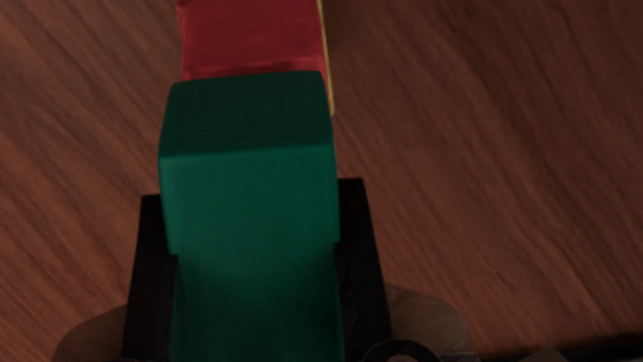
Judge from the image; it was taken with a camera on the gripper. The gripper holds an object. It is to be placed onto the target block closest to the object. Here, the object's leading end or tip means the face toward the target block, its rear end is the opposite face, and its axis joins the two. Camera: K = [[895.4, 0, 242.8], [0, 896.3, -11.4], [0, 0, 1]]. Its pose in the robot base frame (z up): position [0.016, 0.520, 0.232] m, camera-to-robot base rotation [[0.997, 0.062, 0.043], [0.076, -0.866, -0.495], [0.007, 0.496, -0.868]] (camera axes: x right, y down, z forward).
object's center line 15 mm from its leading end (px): (260, 254)
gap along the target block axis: 10.2 mm
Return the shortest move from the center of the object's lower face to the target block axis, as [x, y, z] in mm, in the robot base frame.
[2.0, -1.8, 0.0]
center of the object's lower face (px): (259, 208)
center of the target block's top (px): (266, 181)
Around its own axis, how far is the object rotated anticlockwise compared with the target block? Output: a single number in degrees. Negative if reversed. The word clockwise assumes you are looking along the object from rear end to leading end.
-1
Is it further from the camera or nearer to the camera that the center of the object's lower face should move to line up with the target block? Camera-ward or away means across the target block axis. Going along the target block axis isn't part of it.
further
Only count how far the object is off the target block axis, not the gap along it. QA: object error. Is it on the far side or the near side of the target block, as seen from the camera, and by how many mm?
Near side, 2.0 mm
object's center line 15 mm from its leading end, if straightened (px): (260, 266)
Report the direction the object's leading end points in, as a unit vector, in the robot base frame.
[0.02, -0.17, -0.98]
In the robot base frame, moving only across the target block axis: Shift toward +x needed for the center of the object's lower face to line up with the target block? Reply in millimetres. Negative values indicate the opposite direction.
2.0
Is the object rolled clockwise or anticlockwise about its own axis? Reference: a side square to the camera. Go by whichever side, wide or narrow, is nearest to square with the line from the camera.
anticlockwise
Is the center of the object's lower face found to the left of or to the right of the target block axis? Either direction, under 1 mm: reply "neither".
left
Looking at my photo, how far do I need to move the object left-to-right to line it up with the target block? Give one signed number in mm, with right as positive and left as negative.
+1.8 mm
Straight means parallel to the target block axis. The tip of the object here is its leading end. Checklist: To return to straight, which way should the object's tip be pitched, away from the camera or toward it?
The tip should be pitched 10° toward the camera.
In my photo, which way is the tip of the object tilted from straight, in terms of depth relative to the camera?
Away from the camera
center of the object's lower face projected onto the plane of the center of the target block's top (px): (258, 174)
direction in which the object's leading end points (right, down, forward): [0.00, -0.34, 0.94]
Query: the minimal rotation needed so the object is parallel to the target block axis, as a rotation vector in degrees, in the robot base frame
[10, 1, 0]
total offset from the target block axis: 2.7 mm
